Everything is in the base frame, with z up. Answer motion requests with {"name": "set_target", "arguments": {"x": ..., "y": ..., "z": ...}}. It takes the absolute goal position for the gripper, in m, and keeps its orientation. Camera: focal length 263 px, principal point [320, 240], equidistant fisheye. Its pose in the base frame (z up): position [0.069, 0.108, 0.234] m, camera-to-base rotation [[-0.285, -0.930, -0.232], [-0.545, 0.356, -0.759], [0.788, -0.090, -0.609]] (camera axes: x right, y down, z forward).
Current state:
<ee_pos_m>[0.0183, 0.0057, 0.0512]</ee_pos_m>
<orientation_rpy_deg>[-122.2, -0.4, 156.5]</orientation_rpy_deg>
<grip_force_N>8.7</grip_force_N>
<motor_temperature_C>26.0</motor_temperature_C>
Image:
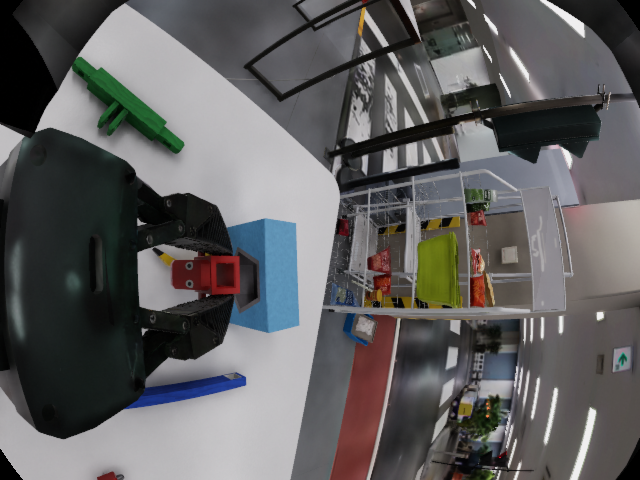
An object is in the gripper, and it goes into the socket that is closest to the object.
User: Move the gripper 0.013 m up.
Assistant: {"name": "set_target", "arguments": {"x": 0.0183, "y": 0.0057, "z": 0.0642}}
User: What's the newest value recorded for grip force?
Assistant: 8.7 N
